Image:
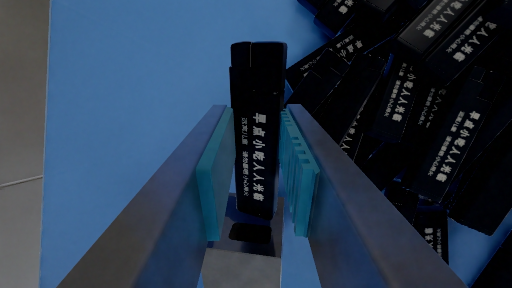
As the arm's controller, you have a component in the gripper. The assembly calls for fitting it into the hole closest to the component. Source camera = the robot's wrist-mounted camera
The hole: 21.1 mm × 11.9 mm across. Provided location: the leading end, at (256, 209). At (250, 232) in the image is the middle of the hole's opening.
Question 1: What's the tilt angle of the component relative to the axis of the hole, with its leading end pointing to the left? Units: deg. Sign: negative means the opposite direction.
1
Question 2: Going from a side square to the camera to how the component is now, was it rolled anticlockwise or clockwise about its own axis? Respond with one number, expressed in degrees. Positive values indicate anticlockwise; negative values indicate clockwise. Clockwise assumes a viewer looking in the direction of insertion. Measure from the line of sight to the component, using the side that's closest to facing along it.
-22
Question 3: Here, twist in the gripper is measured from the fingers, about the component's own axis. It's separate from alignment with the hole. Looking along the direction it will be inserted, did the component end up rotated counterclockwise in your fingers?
No
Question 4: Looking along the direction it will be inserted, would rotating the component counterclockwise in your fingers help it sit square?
Yes
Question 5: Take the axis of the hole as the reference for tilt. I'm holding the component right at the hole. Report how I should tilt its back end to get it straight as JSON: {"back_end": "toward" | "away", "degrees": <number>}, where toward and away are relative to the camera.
{"back_end": "away", "degrees": 6}
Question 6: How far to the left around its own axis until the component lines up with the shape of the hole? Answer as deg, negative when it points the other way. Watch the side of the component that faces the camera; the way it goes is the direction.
-13
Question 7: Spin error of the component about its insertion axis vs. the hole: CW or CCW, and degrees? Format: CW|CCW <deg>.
CW 13
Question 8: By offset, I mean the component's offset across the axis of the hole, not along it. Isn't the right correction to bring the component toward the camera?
Yes
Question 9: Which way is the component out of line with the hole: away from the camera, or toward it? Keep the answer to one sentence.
It is out of line away from the camera.
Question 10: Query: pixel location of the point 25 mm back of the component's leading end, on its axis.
(256, 169)
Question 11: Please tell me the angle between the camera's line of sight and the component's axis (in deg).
45
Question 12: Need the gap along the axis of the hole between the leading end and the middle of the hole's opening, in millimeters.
9
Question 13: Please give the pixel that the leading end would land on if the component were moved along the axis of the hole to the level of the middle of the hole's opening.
(256, 223)
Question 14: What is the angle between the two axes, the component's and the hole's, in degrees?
6
